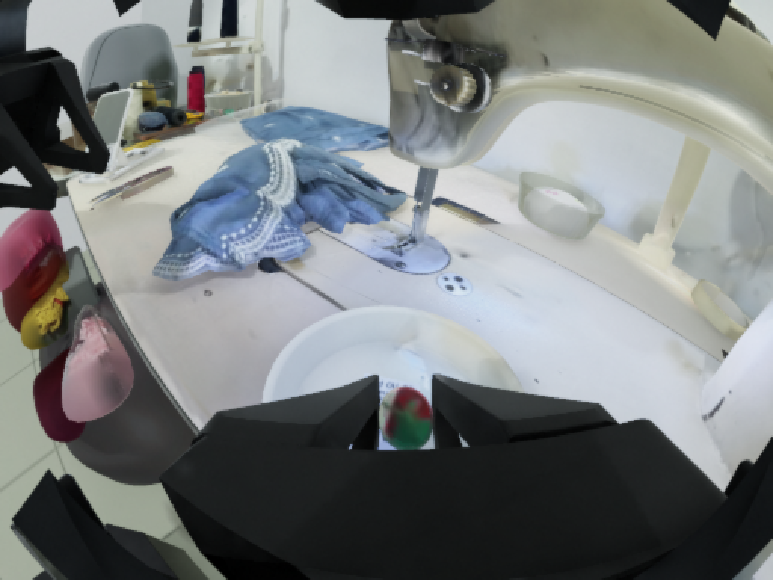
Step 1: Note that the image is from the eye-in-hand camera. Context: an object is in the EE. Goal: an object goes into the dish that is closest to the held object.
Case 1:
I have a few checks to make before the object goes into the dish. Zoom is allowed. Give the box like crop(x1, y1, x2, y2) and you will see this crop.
crop(190, 120, 650, 580)
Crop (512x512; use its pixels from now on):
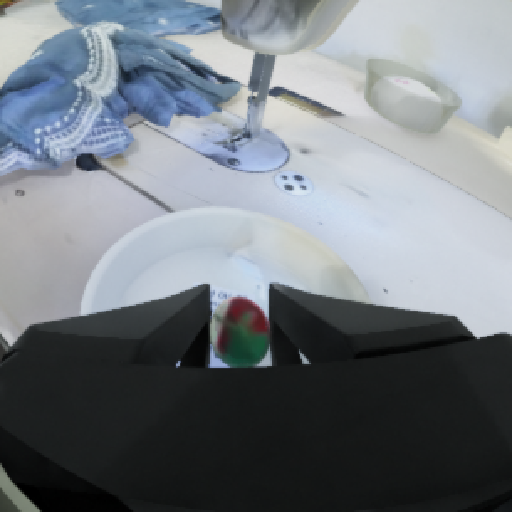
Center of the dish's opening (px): (239, 310)
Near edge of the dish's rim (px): (184, 444)
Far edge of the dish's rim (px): (272, 221)
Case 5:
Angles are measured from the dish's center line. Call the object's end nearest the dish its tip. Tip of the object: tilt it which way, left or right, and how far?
8° to the left
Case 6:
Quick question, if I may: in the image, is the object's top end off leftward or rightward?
It is off 8° leftward.
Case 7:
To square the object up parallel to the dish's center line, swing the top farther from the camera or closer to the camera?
Farther
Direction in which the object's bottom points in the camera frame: [0.05, 0.70, 0.72]
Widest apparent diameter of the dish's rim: 286 px
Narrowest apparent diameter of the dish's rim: 238 px
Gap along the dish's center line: 3.2 mm
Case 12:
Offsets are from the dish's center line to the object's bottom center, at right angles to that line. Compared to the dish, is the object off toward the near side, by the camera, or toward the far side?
Toward the near side, 12.1 mm.
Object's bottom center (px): (239, 336)
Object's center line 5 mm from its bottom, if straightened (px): (242, 328)
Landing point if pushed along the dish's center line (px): (237, 341)
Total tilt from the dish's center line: 14 degrees
